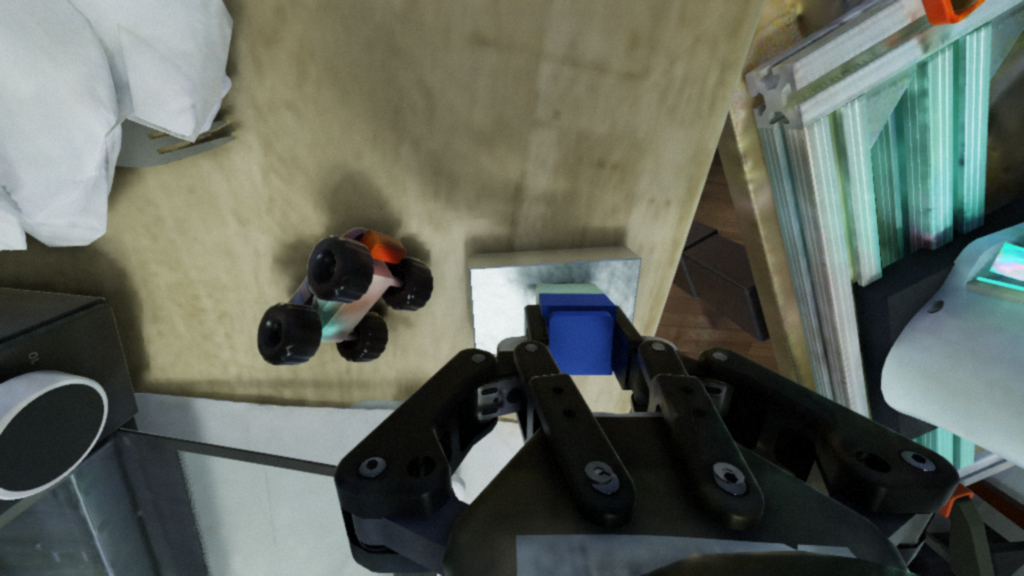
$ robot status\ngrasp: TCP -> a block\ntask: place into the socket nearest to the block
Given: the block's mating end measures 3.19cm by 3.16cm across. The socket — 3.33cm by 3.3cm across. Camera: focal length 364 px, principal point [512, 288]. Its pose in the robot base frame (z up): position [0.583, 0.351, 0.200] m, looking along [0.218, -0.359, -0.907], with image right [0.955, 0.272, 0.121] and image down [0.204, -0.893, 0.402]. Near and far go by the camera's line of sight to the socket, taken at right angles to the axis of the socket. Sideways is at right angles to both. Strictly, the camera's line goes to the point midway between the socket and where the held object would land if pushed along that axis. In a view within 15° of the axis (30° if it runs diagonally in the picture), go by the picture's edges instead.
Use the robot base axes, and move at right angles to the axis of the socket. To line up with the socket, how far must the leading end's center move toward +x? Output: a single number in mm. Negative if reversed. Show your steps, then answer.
Move to the right ≈ -5.0 mm, along [0.73, 0.68, 0.00]
Move away from the viewer ≈ 0.0 mm, along [0.68, -0.73, 0.00]
x: -5.0 × 0.73 + 0.0 × 0.68 = -3.6 mm
Final answer: -3.6
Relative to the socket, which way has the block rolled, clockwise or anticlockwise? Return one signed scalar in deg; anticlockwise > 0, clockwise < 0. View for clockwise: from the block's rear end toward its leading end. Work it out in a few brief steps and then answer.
Across its leading end, its midline runs from [535, 312] to [594, 312]
Matched to the socket, that would run from [535, 313] to [594, 311]
So it's rolled about 2° clockwise
Final answer: -2
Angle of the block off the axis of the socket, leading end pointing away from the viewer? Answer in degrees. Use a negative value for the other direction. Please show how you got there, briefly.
Leading end at [564, 312]
30 mm back along its center line: [574, 332]
If it were straight, that would be at [581, 342]
The difference has a component of 11.4 px toward the viewer
At about 1.81 px/mm, that's 11.4 / 1.81 = 6.3 mm
Its rear end leans asin(6.3 / 30) = 12° that way, so its leading end points away from the viewer
Final answer: 12
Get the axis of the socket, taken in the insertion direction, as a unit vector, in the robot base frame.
[0.00, 0.00, -1.00]
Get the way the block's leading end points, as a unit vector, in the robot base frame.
[0.16, -0.14, -0.98]
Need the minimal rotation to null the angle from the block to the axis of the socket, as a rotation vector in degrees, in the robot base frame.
[8, 9, 0]
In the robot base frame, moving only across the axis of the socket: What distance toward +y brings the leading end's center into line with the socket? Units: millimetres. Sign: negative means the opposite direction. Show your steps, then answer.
Move to the right ≈ -5.0 mm, along [0.73, 0.68, 0.00]
Move away from the viewer ≈ 0.0 mm, along [0.68, -0.73, 0.00]
y: -5.0 × 0.68 + 0.0 × -0.73 = -3.4 mm
Final answer: -3.4
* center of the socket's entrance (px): [553, 310]
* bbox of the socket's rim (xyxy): [523, 280, 584, 338]
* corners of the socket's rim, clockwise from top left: [523, 284], [584, 280], [580, 333], [524, 338]
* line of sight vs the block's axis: 19°
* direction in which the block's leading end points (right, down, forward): [-0.01, -0.23, 0.97]
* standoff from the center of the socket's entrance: 7.5 mm
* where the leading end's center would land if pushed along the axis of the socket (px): [561, 306]
